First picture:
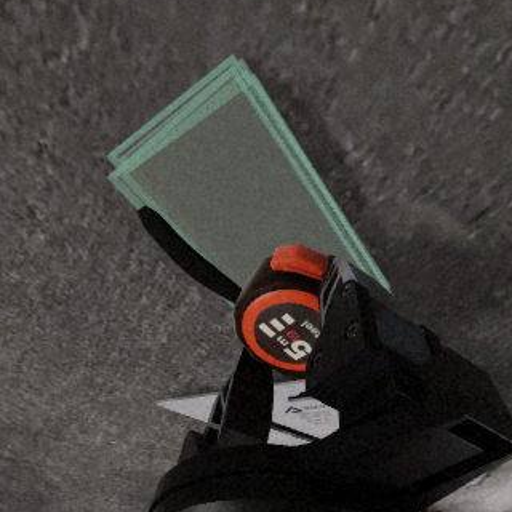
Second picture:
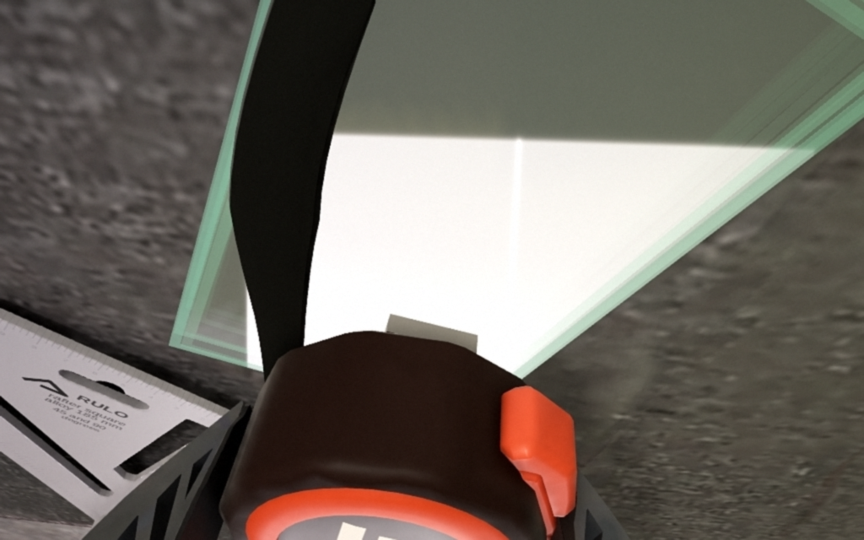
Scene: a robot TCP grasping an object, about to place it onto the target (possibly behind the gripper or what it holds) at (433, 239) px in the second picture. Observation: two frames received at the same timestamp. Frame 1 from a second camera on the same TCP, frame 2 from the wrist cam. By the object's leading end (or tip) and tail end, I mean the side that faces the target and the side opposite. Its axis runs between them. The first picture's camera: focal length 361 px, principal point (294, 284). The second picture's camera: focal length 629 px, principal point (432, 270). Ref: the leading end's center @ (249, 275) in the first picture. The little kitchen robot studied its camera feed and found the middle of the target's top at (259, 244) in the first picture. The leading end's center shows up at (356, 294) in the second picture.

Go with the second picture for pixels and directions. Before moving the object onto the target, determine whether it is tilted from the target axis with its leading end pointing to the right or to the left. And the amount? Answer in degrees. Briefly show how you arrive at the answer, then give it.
Leading end at (356, 294)
30 mm back along its center line: (320, 431)
If it were straight, that would be at (325, 443)
The difference has a component of 5.3 px to the left
At about 6.27 px/mm, that's 5.3 / 6.27 = 0.8 mm
Its tail end leans asin(0.8 / 30) = 2° that way, so its leading end points to the right
So: right, 2°
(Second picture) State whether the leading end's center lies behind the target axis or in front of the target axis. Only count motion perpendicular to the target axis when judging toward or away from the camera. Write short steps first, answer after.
The second picture: leading end at (356, 294), target at (433, 239)
The first picture: leading end at (249, 275), target at (259, 244)
Let g be the gap along the axis, d the offset away from the second picture's camera, and s the offset to the right in the second picture
s ≈ -13.0 mm
In the second picture it looks 12.3 mm out along the axis: 0.75 g + 0.65 d + 0.04 s = 12.3
In the first picture it looks -1.9 mm across the axis (right is positive): 0.9 d + 0.44 s = -1.9
Solving: g = 13.4 mm, d = 4.2 mm
So: behind
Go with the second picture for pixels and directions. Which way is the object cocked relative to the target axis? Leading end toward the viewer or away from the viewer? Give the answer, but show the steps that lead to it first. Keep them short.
If it were straight, the object would be seen about 55° from end-on
It's seen about 48° from end-on
Its tail end leans 55 - 48 = 7° toward the viewer, so its leading end points away from the viewer
So: away
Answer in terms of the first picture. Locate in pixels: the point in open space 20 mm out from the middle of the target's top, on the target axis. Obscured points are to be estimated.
(255, 263)
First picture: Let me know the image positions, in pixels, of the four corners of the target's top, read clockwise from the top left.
(102, 173), (234, 65), (386, 301), (274, 351)
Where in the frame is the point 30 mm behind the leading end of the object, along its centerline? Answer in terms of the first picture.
(233, 307)
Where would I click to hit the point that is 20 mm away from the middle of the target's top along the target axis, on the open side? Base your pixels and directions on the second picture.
(422, 322)
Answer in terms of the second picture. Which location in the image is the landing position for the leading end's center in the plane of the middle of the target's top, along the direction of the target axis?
(367, 242)
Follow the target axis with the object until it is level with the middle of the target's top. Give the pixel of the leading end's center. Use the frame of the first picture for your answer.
(252, 262)
